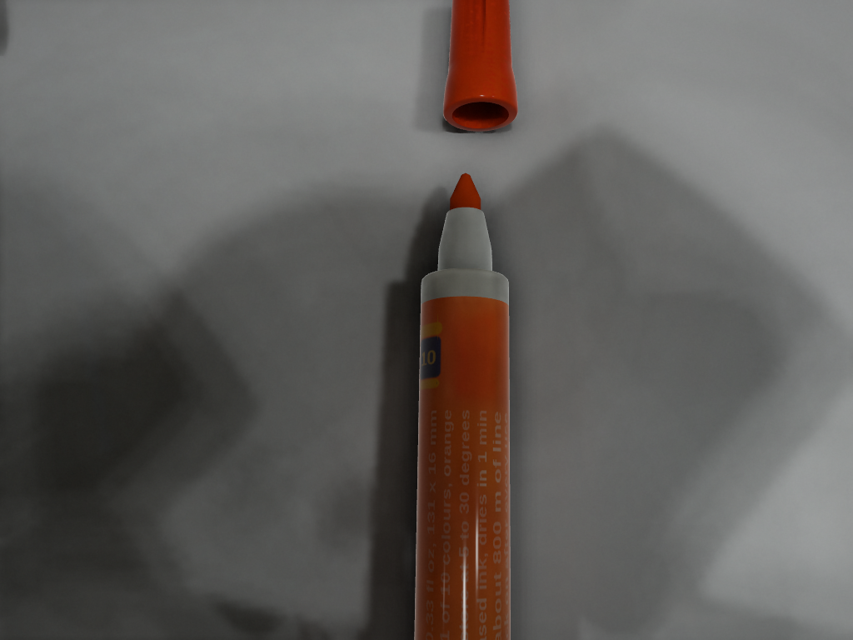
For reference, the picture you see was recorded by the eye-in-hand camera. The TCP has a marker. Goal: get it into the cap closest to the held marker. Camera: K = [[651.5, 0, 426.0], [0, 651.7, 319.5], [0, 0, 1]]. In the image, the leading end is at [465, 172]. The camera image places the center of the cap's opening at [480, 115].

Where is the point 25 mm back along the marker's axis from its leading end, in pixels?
[464, 297]

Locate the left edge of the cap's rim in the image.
[452, 116]

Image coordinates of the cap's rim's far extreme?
[479, 128]

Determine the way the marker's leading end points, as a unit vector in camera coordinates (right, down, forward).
[0.02, -0.98, 0.22]

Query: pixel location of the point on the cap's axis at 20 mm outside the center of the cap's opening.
[479, 212]

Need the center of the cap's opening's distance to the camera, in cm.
13.5 cm

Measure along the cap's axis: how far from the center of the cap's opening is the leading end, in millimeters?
11.9 mm

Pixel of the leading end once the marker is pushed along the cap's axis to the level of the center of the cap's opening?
[466, 115]

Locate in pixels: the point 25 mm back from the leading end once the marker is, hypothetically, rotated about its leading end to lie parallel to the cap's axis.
[464, 298]

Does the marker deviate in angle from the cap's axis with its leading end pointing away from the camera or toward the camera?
Away

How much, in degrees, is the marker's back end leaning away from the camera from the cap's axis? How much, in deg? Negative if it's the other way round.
-3

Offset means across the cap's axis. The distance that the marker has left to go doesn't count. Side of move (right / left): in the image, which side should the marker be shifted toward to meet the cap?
Right
